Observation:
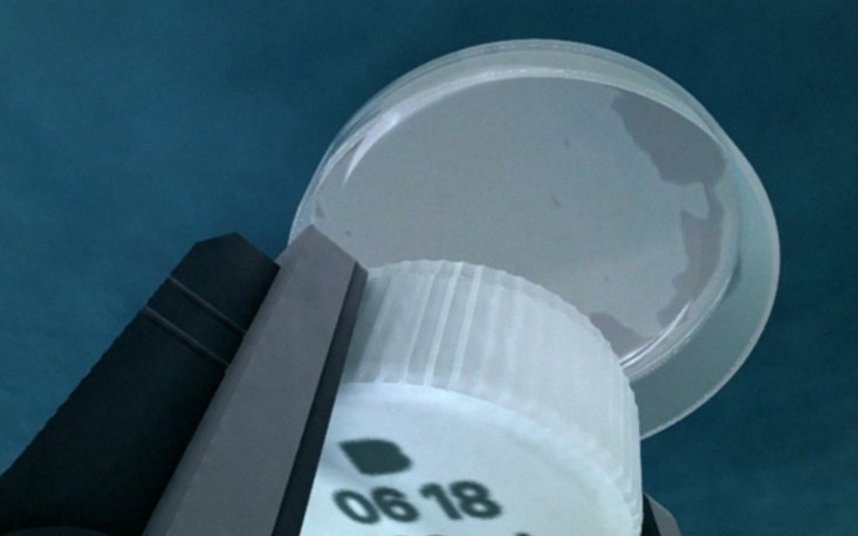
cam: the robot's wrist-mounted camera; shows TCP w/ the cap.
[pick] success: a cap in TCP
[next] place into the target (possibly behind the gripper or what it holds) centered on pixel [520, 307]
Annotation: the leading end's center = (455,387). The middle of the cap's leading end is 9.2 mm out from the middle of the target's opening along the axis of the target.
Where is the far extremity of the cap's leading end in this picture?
(462,481)

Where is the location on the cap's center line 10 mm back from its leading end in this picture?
(439,457)

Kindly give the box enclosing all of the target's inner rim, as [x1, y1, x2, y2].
[292, 76, 770, 459]

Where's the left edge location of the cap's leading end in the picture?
(303,369)

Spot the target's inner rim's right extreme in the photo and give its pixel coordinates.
(766,305)

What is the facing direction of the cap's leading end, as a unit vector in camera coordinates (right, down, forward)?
[0.22, -0.62, 0.75]

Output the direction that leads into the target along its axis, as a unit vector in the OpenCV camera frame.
[0.09, -0.57, 0.82]

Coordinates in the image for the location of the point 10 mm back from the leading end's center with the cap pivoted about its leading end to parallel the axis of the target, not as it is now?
(452,453)

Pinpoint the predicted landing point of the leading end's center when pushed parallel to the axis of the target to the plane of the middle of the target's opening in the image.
(457,337)

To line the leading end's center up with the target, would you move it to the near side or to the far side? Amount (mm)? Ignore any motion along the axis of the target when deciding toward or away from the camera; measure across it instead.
near side, 5 mm

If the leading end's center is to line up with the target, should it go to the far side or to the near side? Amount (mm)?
near side, 5 mm

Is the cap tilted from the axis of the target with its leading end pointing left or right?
right

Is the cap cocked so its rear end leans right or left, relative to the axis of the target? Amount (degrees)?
left, 8°

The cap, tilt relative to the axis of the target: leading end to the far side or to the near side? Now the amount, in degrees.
near side, 4°

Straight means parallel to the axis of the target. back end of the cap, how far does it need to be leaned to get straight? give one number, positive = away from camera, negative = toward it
-4°
